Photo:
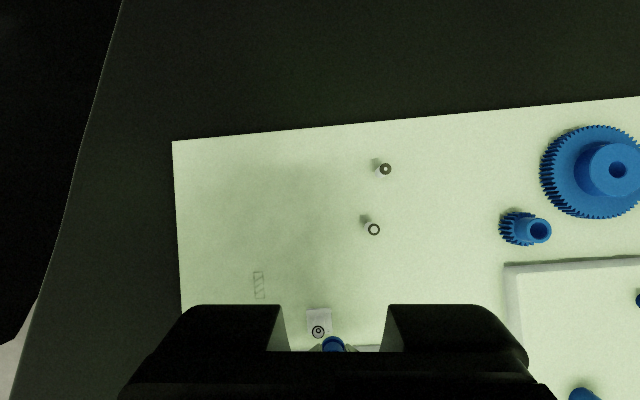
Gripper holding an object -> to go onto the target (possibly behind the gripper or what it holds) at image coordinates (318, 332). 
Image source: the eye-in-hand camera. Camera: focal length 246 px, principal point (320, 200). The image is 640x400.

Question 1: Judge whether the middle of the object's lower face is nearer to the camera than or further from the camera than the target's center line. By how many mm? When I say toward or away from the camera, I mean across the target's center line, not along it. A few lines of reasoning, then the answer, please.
Leading end at (333, 348), target at (318, 332)
Gap along the axis ≈ 12.4 mm
Pushed straight on, it lands at (332, 337)
Its miss has a component of 3.9 px further from the camera
Scale that way ≈ 1.57 px/mm
Offset = 3.9 / 1.57 = 2.5 mm
Final answer: 2.5 mm further

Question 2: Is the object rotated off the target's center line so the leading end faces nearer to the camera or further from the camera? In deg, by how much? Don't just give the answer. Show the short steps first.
If it were straight, the object would be seen about 29° from end-on
It's seen about 27° from end-on
Its back end leans 29 - 27 = 2° nearer to the camera, so its leading end points further from the camera
Final answer: 2 degrees further
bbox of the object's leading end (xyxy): [320, 335, 345, 361]
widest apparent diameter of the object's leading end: 26 px
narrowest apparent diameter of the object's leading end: 25 px
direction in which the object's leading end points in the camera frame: [0.04, 0.06, 1.00]
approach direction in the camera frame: [0.05, 0.03, 1.00]
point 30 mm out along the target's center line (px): (315, 361)
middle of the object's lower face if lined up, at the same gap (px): (317, 342)
